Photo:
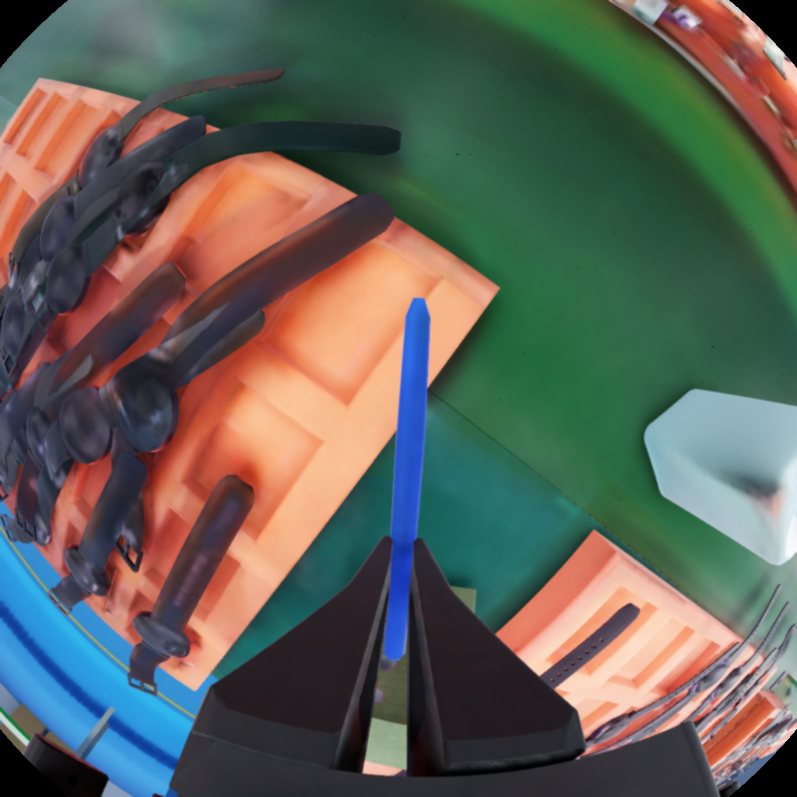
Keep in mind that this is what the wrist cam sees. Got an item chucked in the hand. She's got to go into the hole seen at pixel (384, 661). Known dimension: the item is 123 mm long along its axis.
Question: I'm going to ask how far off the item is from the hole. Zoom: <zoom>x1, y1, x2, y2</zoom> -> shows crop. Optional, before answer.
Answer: <zoom>300, 570, 460, 730</zoom>
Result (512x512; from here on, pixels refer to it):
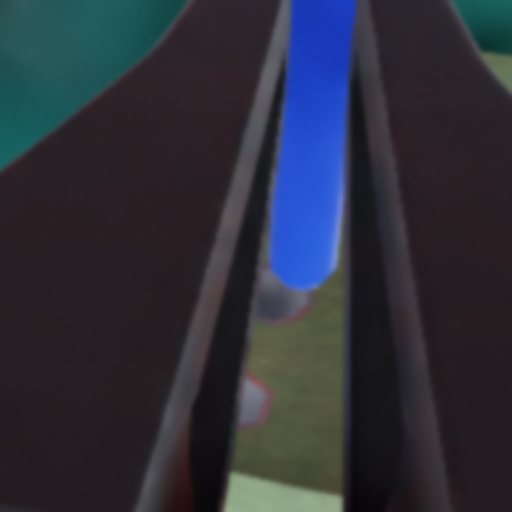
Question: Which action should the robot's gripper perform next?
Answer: Move the item 3 mm to the left and 9 mm further from the camera. Then guide it straight in.
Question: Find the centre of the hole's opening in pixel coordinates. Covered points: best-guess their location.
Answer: (271, 294)
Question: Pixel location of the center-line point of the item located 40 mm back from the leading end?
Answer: (321, 20)
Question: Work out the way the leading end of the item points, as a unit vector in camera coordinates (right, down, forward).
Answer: [-0.06, 0.99, 0.15]
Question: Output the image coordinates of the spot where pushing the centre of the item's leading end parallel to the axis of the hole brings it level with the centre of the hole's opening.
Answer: (292, 347)
